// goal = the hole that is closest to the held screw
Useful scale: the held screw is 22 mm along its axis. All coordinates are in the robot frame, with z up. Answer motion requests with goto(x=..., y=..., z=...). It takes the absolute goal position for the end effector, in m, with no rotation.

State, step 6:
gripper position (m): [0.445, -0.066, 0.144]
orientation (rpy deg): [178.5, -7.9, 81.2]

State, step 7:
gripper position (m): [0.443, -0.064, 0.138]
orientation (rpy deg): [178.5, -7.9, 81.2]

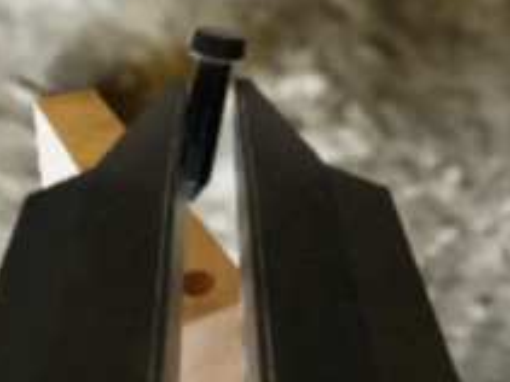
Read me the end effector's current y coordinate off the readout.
-0.064
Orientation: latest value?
[178.5, -7.9, 81.2]
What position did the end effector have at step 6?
[0.445, -0.066, 0.144]
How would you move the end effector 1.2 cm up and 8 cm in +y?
goto(x=0.443, y=0.016, z=0.150)
